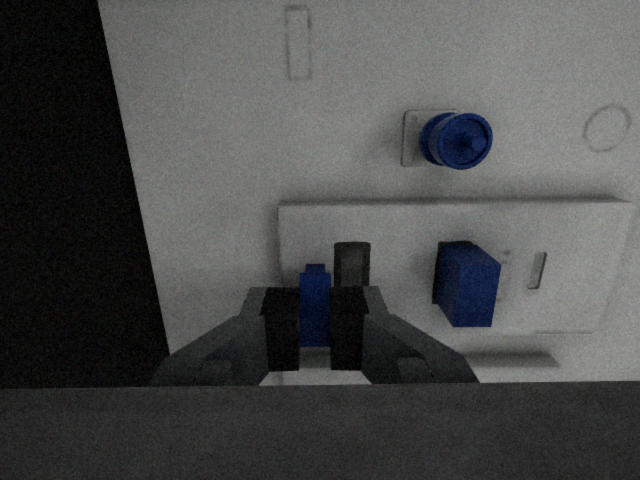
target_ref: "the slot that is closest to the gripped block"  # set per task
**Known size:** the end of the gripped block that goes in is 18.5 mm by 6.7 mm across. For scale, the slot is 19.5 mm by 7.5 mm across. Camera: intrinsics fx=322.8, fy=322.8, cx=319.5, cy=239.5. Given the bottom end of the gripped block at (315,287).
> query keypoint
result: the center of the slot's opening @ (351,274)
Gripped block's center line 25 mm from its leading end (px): (314,330)
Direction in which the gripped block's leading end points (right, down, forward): [-0.01, -0.35, 0.94]
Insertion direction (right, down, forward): [0.01, -0.33, 0.94]

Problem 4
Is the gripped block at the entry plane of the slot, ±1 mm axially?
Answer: Yes
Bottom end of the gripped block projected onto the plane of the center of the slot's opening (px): (315,286)
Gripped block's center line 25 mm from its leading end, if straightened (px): (312,328)

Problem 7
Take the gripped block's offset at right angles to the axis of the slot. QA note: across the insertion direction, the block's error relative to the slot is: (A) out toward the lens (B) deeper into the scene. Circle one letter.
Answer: B

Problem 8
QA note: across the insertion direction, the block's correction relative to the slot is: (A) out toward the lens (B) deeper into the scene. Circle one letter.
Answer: A

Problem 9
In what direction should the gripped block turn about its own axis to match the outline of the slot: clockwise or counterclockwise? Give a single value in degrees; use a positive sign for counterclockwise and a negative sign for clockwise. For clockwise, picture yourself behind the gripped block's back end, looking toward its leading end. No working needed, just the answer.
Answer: 1

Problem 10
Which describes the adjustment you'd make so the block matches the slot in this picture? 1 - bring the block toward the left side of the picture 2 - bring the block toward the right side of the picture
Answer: 2

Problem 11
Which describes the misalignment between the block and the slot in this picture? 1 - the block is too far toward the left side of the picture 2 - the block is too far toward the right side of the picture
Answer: 1

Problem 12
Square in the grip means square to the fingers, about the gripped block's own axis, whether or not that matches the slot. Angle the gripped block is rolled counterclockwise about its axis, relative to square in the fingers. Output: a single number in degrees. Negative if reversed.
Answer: -1

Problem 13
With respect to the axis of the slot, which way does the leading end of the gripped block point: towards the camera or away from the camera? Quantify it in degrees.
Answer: Towards, 1 degree
